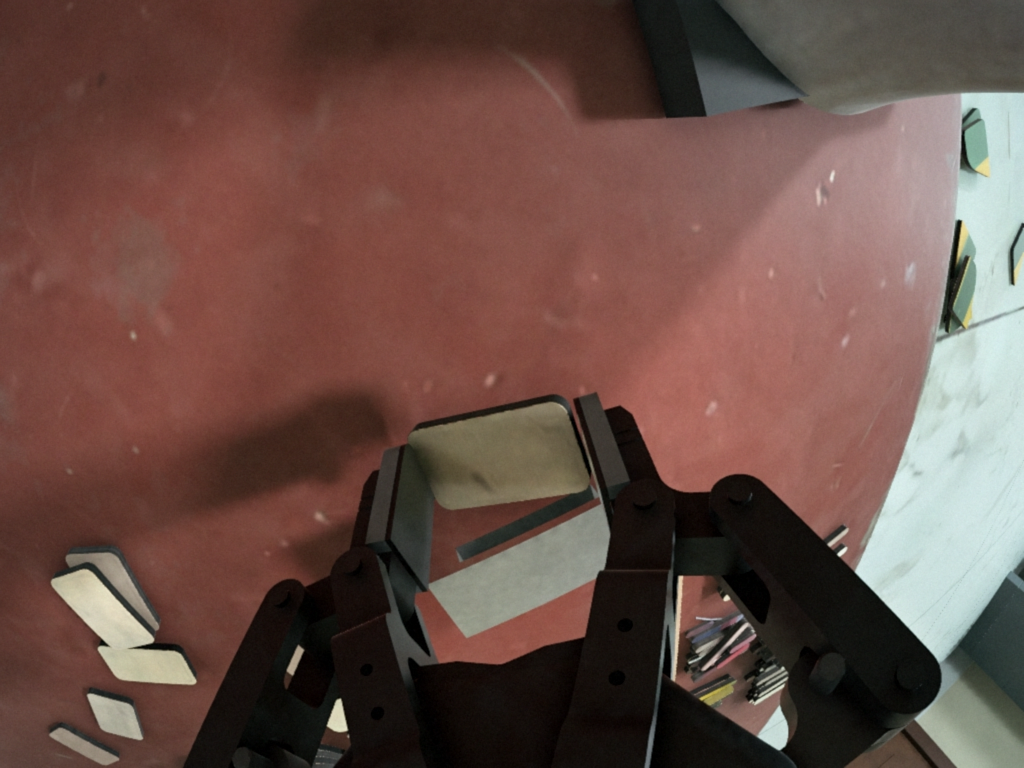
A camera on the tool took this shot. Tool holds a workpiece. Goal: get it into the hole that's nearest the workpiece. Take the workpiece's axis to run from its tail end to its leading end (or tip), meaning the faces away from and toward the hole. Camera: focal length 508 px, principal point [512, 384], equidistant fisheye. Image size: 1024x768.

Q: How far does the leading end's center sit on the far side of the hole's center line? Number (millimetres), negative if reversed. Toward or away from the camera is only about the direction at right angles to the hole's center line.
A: -7.2
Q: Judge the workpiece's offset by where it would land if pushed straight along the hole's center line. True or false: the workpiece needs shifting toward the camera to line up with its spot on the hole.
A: False
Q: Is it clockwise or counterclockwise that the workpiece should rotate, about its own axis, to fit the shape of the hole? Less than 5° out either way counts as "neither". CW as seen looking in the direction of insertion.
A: counterclockwise
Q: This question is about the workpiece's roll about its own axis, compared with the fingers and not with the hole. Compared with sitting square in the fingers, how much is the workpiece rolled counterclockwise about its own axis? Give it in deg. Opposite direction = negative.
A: -15
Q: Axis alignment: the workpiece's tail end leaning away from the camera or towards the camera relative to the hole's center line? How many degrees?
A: 9° away
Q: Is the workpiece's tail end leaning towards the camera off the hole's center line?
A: no
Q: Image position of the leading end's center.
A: [515, 497]
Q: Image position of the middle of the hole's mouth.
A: [527, 523]
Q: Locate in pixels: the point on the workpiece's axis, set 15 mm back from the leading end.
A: [497, 455]
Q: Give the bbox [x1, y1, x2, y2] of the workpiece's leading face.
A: [444, 480, 591, 510]
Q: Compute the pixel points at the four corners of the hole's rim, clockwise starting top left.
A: [455, 548], [590, 484], [599, 496], [459, 562]
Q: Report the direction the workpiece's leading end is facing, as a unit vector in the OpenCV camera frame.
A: [0.34, 0.88, 0.35]
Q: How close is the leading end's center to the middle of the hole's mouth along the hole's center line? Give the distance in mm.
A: 19.0 mm
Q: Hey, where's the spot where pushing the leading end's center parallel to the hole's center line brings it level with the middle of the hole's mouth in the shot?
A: [533, 538]
